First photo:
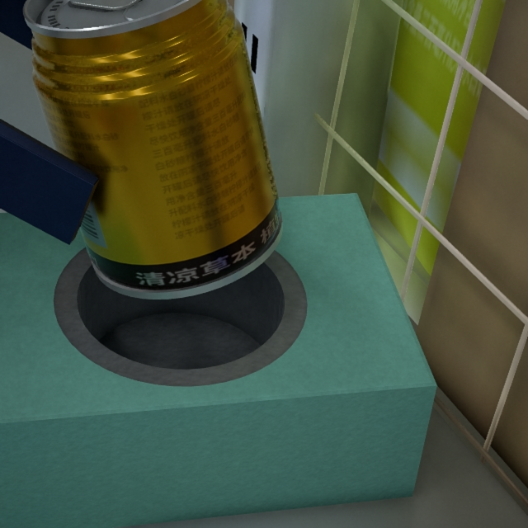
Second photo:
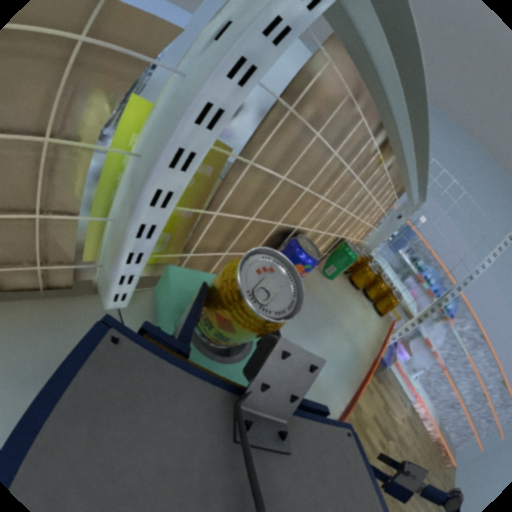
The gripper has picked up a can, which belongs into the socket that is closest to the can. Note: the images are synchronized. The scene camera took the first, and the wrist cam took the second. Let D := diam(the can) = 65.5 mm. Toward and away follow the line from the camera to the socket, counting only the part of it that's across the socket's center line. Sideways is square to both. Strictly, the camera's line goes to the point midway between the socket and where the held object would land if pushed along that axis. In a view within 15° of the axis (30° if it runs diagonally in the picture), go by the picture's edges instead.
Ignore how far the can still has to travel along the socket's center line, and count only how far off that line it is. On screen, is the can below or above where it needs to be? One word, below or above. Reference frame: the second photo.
above

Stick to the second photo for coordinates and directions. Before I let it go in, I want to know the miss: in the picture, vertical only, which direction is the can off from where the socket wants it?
Up

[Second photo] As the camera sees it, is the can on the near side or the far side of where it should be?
the near side

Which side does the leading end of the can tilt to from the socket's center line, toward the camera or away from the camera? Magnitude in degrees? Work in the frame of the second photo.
14° away

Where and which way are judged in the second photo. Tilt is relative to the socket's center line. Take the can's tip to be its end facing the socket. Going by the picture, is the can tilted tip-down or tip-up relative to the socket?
tip-up

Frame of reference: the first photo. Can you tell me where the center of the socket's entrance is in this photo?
(181, 297)

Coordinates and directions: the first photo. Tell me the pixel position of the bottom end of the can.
(187, 241)

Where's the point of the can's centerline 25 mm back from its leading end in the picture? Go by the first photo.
(170, 177)

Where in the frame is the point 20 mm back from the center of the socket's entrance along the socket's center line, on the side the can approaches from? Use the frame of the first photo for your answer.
(183, 250)

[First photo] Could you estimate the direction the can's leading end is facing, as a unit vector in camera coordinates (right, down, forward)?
[0.19, 0.81, 0.55]

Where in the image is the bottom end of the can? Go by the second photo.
(221, 316)

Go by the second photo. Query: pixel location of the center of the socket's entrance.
(221, 327)

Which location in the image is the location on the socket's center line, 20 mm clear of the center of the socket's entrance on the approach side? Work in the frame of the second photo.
(230, 318)

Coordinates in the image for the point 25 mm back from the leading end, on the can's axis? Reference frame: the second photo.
(232, 309)

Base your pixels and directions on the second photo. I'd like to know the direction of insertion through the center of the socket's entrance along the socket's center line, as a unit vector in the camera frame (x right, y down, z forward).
[-0.59, 0.64, 0.50]

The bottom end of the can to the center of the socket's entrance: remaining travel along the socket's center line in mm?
17 mm

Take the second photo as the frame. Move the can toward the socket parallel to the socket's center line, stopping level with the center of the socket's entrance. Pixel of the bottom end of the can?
(213, 324)

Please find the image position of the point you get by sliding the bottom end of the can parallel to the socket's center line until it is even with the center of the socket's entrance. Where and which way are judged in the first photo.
(186, 279)
